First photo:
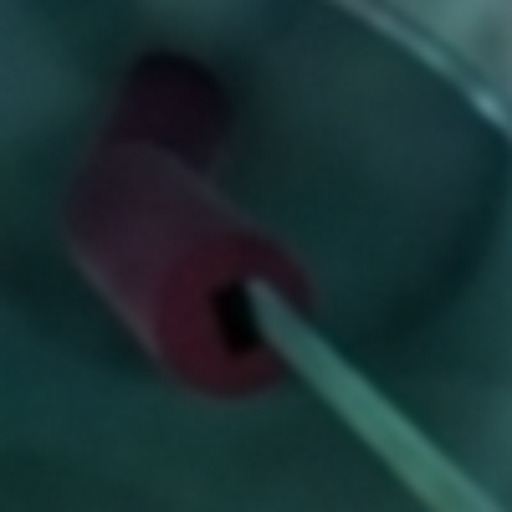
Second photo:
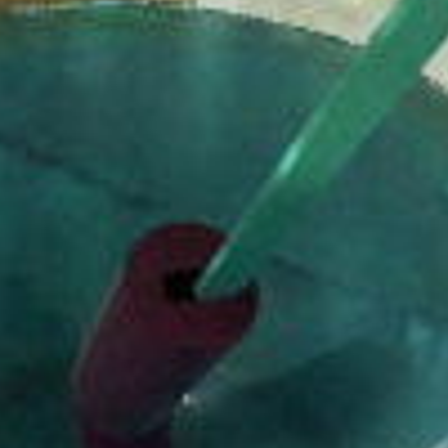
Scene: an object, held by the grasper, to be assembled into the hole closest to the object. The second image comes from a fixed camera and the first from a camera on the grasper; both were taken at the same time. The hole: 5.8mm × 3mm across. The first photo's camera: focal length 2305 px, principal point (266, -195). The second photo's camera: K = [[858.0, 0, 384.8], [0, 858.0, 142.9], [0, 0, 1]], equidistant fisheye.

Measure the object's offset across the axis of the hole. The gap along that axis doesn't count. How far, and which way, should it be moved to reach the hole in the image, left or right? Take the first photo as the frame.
1 mm left

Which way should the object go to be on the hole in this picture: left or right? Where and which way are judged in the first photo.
left

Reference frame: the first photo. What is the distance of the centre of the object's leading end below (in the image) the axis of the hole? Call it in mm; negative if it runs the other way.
-2

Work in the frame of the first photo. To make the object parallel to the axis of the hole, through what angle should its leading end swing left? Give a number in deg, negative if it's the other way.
-0.6
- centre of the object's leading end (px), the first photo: (260, 305)
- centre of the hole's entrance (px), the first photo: (236, 318)
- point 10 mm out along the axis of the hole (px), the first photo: (273, 355)
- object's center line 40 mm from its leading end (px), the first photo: (448, 475)
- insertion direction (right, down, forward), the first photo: [-0.30, -0.08, 0.95]
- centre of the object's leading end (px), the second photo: (216, 291)
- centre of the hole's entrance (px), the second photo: (193, 284)
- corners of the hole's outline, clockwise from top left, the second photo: (162, 273), (217, 268), (224, 295), (168, 302)
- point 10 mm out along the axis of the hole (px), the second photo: (224, 241)
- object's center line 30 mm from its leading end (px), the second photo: (352, 124)
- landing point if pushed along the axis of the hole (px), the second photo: (209, 300)
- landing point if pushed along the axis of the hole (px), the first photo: (251, 297)
